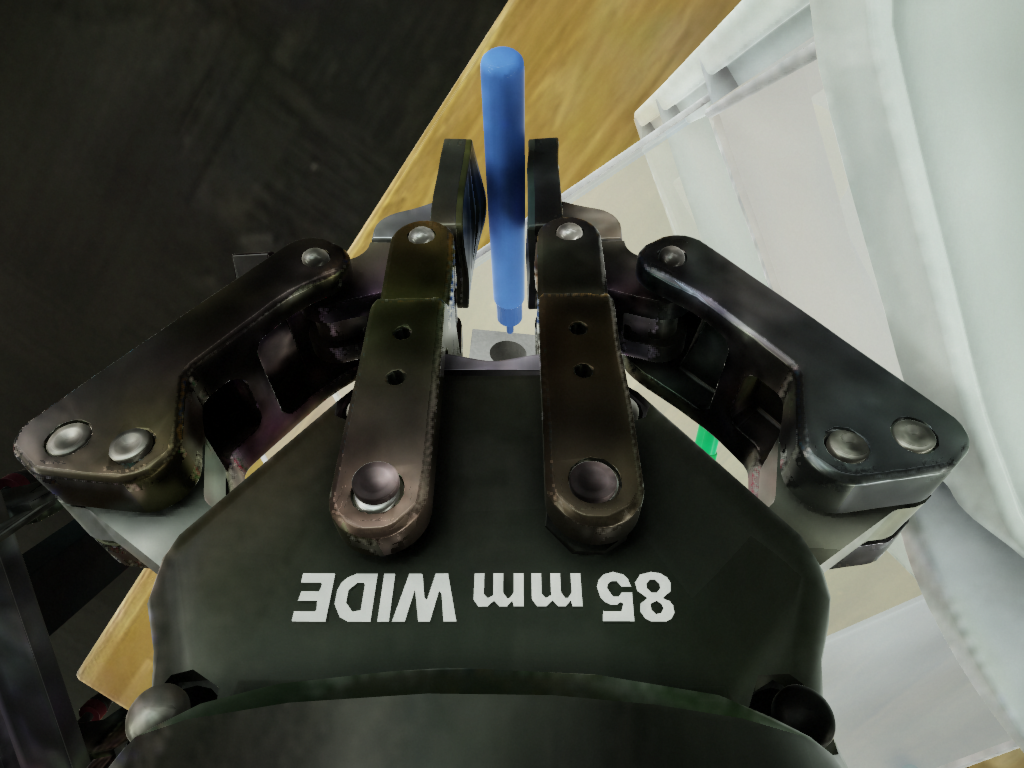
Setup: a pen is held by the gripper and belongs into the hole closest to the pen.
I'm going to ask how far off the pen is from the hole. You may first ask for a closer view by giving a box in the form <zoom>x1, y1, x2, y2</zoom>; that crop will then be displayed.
<zoom>420, 220, 590, 390</zoom>
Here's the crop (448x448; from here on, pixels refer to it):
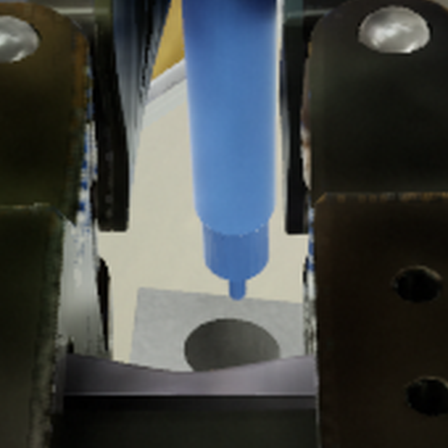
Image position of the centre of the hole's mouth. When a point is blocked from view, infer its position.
(232, 352)
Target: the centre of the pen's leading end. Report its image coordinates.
(237, 296)
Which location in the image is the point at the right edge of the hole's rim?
(281, 358)
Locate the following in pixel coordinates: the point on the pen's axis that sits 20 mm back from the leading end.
(234, 202)
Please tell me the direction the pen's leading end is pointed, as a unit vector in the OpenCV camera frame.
[0.01, 0.47, 0.88]
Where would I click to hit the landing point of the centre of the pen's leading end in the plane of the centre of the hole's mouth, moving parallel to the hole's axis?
(232, 337)
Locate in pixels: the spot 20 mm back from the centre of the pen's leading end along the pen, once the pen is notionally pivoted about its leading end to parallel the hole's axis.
(253, 171)
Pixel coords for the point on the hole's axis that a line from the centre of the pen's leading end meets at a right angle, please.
(237, 311)
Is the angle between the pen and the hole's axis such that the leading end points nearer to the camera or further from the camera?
further
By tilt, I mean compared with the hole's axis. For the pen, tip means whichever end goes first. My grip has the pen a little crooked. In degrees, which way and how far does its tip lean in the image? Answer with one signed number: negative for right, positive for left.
-5°
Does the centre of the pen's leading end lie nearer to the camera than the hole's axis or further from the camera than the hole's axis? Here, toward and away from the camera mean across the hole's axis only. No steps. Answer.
further
